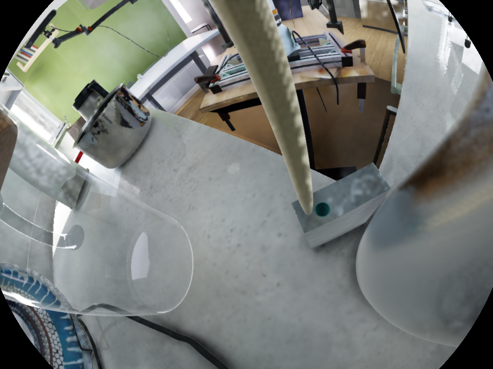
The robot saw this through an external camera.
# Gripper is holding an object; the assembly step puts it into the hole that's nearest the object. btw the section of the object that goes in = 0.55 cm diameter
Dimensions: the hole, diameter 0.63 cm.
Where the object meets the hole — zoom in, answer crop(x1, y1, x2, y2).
crop(250, 150, 350, 250)
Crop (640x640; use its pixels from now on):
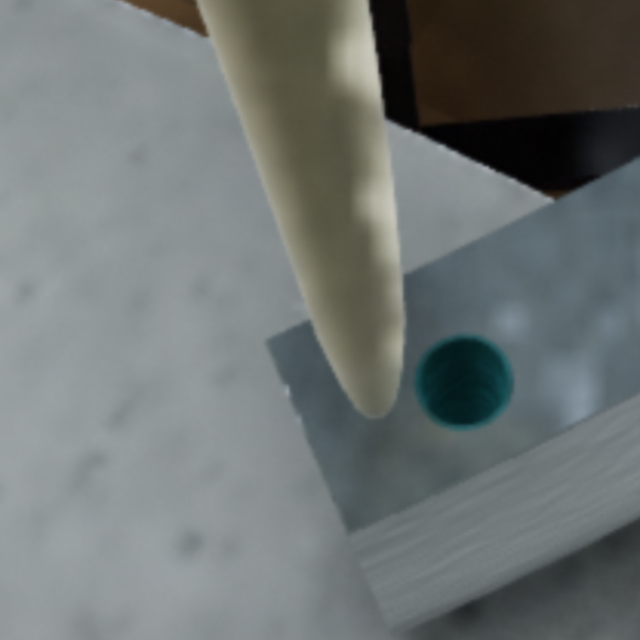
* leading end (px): [375, 403]
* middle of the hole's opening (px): [463, 381]
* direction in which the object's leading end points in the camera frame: [0.36, 0.43, 0.83]
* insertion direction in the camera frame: [0.38, 0.44, 0.81]
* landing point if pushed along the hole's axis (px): [378, 415]
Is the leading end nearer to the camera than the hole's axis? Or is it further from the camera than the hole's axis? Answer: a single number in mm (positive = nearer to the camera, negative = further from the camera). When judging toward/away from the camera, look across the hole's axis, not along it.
1.6
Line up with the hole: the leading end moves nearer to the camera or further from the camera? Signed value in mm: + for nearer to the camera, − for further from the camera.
-1.6
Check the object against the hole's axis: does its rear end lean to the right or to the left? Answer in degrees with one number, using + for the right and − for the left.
0.8
